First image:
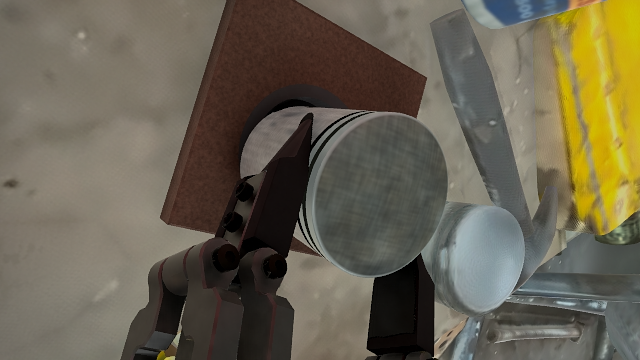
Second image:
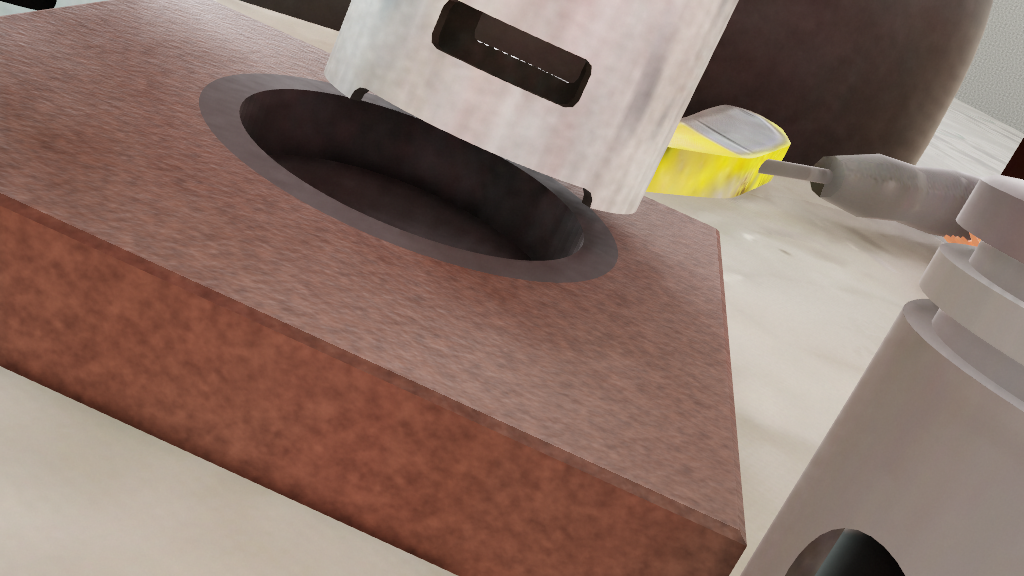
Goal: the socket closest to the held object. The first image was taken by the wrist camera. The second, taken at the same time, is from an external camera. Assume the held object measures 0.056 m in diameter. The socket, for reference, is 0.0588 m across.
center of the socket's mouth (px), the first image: (306, 156)
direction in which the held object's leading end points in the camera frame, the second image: [-0.41, 0.88, 0.25]
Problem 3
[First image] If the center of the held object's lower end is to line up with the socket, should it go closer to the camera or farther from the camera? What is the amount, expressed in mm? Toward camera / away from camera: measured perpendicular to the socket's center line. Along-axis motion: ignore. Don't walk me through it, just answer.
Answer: 8.6 mm farther
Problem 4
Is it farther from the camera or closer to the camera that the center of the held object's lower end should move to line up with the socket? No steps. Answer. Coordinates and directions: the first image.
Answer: farther
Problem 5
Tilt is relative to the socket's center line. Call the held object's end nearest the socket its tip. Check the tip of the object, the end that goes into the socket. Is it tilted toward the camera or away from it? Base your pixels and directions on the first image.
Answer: Away from it
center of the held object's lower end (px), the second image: (483, 138)
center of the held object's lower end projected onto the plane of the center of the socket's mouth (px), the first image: (290, 165)
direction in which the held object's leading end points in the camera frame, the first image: [-0.48, -0.18, 0.86]
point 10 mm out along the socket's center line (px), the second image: (440, 112)
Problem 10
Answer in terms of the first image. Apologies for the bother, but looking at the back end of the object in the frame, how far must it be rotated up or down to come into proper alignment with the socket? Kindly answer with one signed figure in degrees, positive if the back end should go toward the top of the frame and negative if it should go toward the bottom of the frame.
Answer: +6°
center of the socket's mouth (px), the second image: (418, 168)
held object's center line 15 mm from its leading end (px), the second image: (520, 53)
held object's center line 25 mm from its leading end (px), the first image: (322, 175)
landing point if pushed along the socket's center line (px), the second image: (467, 177)
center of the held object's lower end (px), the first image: (297, 166)
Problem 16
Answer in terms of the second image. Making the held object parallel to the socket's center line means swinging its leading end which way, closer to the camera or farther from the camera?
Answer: farther
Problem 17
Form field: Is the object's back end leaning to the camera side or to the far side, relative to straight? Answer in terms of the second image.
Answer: The back end leans 6° to the far side.
